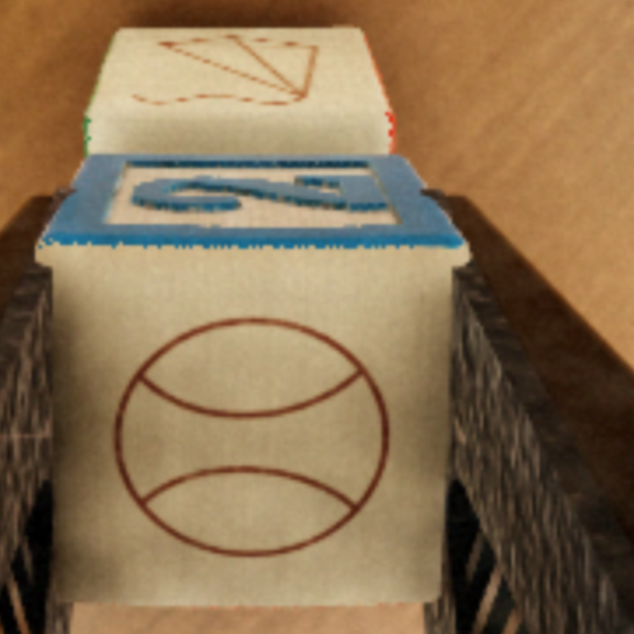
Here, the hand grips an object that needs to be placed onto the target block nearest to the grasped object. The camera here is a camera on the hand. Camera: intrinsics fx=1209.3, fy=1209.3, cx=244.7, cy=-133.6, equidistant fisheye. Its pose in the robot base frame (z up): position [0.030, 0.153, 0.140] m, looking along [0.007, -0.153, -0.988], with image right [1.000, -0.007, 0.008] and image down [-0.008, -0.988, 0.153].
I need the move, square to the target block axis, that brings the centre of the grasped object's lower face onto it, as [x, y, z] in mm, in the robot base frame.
[-0.4, 1.7, 0.0]

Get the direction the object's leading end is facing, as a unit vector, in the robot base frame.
[-0.01, -0.18, -0.98]

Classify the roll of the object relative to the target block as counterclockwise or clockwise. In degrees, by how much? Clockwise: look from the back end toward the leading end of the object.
clockwise, 1°

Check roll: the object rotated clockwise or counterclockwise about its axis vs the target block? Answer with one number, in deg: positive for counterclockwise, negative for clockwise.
-1

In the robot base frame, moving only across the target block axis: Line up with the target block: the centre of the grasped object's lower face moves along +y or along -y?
+y

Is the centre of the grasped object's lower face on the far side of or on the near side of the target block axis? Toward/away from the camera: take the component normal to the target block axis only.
far side

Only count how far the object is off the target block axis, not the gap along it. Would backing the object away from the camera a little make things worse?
Yes

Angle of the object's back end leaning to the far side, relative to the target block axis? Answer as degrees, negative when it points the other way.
-10

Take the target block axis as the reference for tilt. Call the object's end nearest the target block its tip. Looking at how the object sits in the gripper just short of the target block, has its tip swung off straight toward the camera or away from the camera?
Its tip has swung 10° away from the camera.
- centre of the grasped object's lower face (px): (244, 306)
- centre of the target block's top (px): (240, 255)
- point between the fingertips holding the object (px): (247, 251)
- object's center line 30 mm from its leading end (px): (251, 441)
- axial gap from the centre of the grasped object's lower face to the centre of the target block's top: 7 mm
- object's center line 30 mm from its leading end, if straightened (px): (248, 504)
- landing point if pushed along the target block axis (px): (244, 270)
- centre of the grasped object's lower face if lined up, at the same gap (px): (240, 290)
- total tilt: 10°
